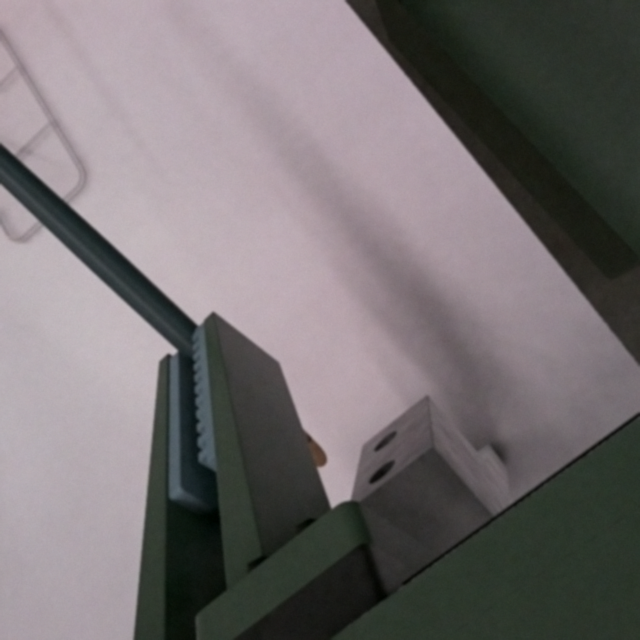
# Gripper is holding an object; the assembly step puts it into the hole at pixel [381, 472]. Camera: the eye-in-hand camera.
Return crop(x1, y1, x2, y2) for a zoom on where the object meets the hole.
crop(270, 430, 410, 570)
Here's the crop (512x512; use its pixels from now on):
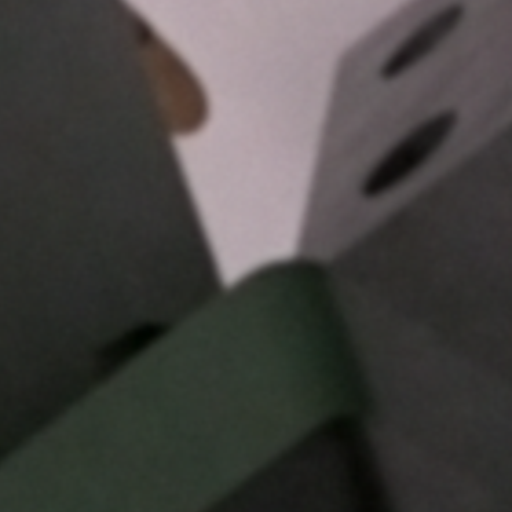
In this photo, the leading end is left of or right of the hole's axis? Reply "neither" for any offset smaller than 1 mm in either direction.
left
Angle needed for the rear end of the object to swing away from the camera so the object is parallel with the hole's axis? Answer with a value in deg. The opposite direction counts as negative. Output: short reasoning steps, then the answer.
If it were straight, the object would be seen about 78° from end-on
It's seen about 64° from end-on
Its rear end leans 78 - 64 = 14° closer to the camera, so its leading end points farther from the camera
Answer: 14
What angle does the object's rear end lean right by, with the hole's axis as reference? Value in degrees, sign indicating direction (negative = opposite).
-5
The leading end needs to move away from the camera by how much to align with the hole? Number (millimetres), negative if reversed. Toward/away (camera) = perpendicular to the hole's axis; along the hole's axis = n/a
1.2
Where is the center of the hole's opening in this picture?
(409, 153)
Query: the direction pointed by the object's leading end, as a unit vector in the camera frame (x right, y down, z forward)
[0.67, 0.69, 0.26]
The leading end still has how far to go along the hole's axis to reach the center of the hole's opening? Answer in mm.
12.2 mm
